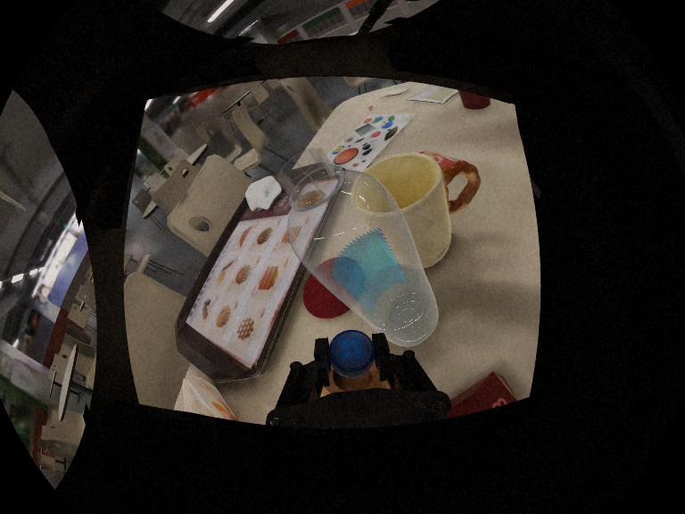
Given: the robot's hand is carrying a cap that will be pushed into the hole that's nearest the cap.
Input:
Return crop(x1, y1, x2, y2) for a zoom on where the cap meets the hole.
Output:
crop(290, 320, 390, 420)
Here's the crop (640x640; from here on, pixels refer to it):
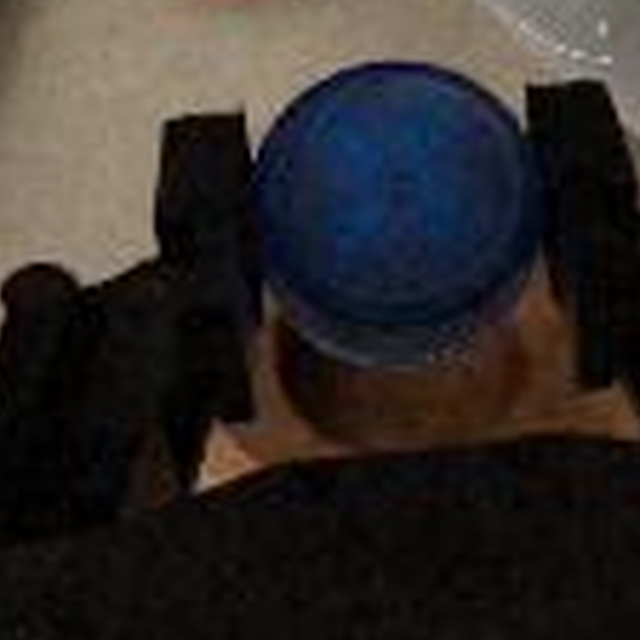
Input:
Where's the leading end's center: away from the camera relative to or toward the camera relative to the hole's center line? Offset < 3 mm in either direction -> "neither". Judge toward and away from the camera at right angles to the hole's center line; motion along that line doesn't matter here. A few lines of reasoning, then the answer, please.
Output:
Leading end at (397, 239), hole at (402, 342)
Gap along the axis ≈ 25.1 mm
Pushed straight in, it lands at (400, 327)
Its miss has a component of 15.0 px away from the camera
Scale that way ≈ 7.09 px/mm
Offset = 15.0 / 7.09 = 2.1 mm
Answer: neither
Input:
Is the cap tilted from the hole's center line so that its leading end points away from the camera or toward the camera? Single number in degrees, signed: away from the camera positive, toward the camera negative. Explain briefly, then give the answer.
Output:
If it were straight, the cap would be seen about 27° from end-on
It's seen about 20° from end-on
Its rear end leans 27 - 20 = 7° toward the camera, so its leading end points away from the camera
Answer: +7
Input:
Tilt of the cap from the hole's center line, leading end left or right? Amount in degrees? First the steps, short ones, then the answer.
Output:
Leading end at (397, 239)
10 mm back along its center line: (396, 208)
If it were straight, that would be at (396, 197)
The difference has a component of 0.5 px left
At about 9.31 px/mm, that's 0.5 / 9.31 = 0.1 mm
Its rear end leans asin(0.1 / 10) = 1° that way, so its leading end points right
Answer: right, 1°
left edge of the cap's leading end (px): (258, 242)
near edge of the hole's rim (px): (405, 461)
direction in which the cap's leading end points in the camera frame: [0.05, 0.68, 0.74]
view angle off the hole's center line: 24°
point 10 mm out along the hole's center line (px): (401, 310)
